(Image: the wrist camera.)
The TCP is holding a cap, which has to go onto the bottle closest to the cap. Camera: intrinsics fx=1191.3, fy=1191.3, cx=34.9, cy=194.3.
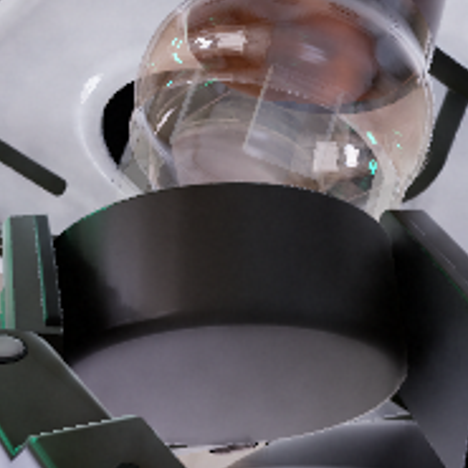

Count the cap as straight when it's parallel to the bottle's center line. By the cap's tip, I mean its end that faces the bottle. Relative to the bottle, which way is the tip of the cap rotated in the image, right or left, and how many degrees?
Left, 20 degrees

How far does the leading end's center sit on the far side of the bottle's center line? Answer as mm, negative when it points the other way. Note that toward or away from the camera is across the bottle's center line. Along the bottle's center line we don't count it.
-9.1

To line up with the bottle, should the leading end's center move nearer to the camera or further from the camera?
further
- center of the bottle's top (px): [240, 227]
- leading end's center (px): [213, 268]
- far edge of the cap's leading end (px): [191, 336]
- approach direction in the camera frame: [0.35, -0.81, 0.47]
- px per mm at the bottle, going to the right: 6.5
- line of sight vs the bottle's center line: 60°
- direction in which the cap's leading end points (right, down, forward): [0.00, -0.87, 0.50]
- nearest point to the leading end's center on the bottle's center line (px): [217, 298]
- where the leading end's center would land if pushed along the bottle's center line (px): [237, 194]
